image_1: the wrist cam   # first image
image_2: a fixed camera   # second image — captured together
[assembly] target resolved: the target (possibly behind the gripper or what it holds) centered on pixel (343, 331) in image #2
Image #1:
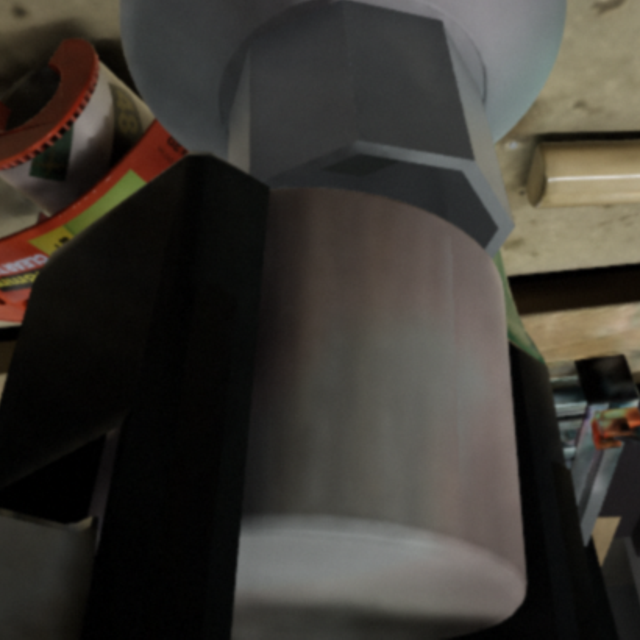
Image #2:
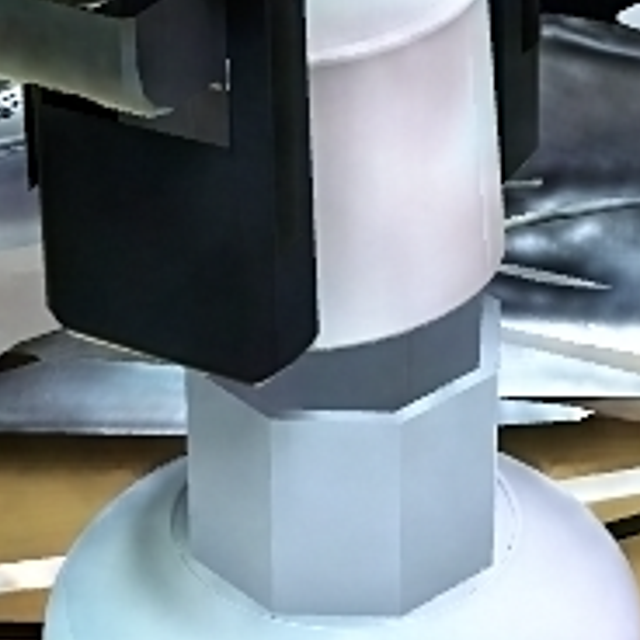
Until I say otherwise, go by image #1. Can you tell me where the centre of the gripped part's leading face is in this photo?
(323, 297)
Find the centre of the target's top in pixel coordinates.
(370, 243)
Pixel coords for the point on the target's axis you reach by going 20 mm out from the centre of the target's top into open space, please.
(394, 446)
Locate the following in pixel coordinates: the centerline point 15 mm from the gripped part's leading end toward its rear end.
(311, 458)
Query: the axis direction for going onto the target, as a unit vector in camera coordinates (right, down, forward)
[-0.09, -0.74, 0.66]
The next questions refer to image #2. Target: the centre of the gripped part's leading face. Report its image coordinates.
(308, 258)
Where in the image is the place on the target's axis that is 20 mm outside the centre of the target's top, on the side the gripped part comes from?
(342, 123)
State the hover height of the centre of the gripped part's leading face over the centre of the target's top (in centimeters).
0.4 cm
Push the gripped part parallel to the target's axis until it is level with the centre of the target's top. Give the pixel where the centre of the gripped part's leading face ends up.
(308, 303)
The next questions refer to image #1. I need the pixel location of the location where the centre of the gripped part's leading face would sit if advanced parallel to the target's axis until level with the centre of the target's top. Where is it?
(321, 258)
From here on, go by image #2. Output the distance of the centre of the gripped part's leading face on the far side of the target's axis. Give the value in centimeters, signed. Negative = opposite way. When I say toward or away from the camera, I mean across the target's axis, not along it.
0.4
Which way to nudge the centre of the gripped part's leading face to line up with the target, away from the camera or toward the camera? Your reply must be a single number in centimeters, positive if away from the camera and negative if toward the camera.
-0.4
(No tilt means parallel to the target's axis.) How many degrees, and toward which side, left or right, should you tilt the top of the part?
4 degrees, right
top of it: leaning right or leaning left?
left
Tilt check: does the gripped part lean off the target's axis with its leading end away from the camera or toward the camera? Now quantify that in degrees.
Toward, 6°
